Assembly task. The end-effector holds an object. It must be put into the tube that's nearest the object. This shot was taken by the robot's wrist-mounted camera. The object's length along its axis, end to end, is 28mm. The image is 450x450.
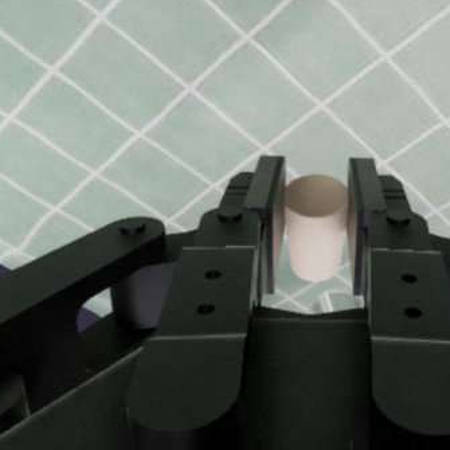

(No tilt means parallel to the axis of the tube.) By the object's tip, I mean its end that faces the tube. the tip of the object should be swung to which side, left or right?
right

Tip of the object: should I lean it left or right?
Right.

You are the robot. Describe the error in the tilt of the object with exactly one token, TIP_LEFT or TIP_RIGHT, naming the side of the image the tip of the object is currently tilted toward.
TIP_LEFT

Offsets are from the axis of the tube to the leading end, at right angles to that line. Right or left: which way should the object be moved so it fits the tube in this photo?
right

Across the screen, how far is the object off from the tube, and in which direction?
2 mm to the left

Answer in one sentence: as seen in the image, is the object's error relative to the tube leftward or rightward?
Its error is leftward.
